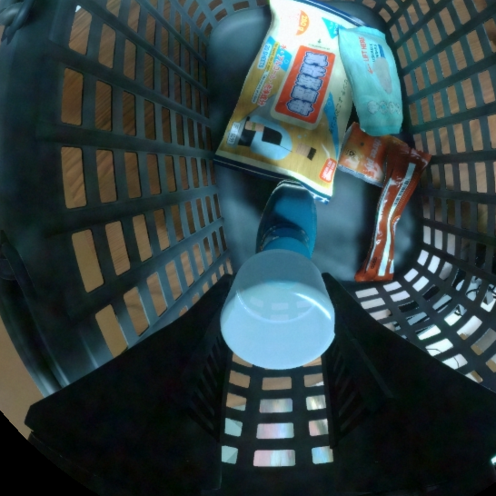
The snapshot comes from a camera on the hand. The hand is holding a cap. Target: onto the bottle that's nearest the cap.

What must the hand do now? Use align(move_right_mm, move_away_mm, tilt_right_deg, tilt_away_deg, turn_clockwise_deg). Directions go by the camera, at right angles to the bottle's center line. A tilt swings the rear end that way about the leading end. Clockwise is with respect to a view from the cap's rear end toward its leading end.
align(2.4, 1.8, -1, -2, 0)

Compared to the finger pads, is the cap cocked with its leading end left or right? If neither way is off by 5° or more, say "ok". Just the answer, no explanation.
ok

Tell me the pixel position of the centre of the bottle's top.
(285, 261)

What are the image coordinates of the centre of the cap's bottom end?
(278, 289)

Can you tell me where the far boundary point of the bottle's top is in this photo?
(284, 284)

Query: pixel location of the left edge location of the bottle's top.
(259, 260)

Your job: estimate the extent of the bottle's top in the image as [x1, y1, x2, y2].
[260, 237, 310, 284]

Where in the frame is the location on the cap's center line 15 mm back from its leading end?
(278, 310)

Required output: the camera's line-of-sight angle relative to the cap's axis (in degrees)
28

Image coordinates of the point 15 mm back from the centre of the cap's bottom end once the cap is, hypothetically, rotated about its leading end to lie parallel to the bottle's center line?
(277, 309)

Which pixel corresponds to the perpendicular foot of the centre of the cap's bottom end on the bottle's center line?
(285, 293)

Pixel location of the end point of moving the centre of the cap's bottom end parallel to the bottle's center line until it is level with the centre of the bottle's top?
(280, 258)

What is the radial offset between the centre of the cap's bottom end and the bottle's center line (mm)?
3.0
